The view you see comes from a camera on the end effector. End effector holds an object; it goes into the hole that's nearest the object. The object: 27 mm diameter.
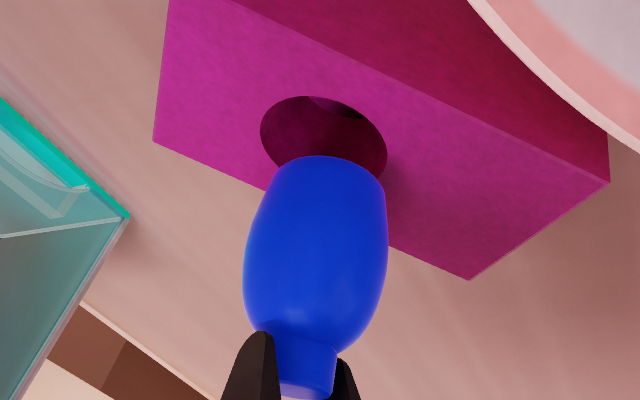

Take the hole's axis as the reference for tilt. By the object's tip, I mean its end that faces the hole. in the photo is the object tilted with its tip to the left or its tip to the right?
left
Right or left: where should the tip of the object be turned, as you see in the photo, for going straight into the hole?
right
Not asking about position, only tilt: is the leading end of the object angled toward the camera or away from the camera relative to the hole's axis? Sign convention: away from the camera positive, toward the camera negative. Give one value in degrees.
-4.5
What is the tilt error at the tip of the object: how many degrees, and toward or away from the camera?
4.5° toward the camera
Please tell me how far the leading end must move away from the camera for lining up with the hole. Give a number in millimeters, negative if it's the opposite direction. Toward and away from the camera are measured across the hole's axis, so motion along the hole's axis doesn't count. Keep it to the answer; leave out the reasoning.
-2.0
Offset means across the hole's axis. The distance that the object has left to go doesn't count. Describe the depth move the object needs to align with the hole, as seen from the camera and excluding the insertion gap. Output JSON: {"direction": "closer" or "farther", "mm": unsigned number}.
{"direction": "closer", "mm": 2.0}
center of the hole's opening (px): [322, 147]
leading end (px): [328, 186]
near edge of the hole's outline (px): [337, 101]
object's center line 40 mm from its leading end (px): [293, 385]
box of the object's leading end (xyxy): [273, 152, 385, 216]
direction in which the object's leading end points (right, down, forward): [0.16, -0.84, 0.52]
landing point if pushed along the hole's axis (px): [338, 159]
